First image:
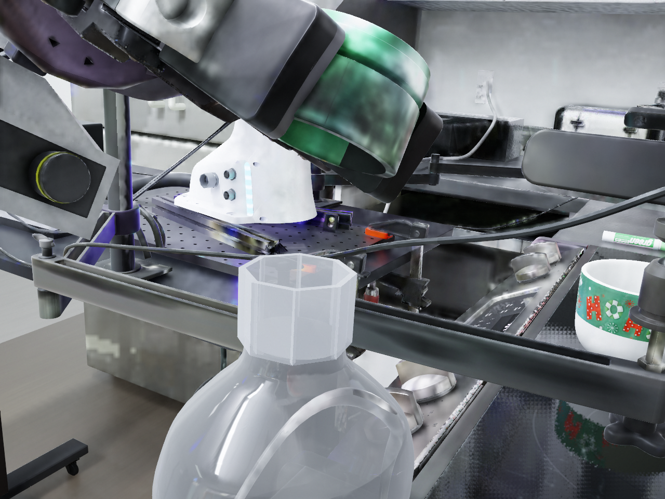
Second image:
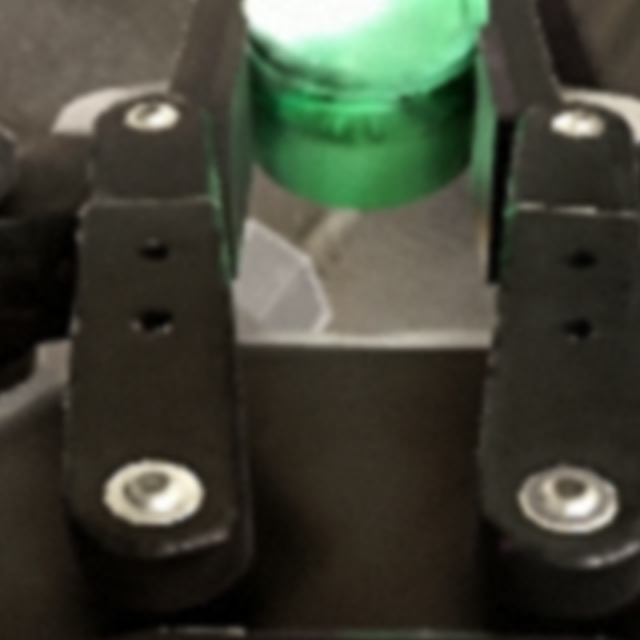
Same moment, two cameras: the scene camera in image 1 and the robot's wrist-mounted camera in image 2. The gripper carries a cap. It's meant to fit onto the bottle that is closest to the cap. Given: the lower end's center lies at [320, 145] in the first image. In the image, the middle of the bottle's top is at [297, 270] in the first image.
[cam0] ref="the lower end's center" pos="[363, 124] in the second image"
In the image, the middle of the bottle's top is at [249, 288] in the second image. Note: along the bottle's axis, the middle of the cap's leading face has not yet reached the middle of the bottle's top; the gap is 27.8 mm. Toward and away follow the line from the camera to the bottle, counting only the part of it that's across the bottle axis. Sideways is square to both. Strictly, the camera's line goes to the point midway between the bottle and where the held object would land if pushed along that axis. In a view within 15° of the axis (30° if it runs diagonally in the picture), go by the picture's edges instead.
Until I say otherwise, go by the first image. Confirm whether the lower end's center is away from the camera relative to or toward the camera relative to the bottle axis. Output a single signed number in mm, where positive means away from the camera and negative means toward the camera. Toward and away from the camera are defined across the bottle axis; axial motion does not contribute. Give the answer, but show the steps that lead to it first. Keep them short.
The first image: lower end at [320, 145], bottle at [297, 270]
The second image: lower end at [363, 124], bottle at [249, 288]
Let g be the gap along the axis, d the offset away from the first image's camera, and s the offset to the right in the first image
s ≈ 3.5 mm
In the first image it looks 23.8 mm out along the axis: 0.95 g + 0.32 d = 23.8
In the second image it looks 25.5 mm out along the axis: 0.69 g - 0.68 d + 0.24 s = 25.5
Solving: g = 27.8 mm, d = -8.1 mm
Final answer: -8.1
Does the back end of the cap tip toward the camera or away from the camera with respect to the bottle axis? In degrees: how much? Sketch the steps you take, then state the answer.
If it were straight, the cap would be seen about 82° from end-on
It's seen about 101° from end-on
Its back end leans 101 - 82 = 19° away from the camera, so its lower end points toward the camera
Final answer: 19° away
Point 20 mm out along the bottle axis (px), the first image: [301, 177]
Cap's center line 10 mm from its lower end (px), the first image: [340, 97]
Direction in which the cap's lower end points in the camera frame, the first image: [-0.38, 0.93, -0.05]
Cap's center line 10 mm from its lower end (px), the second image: [363, 65]
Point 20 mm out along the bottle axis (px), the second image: [313, 200]
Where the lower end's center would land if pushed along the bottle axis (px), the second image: [272, 249]
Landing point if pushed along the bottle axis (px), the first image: [313, 283]
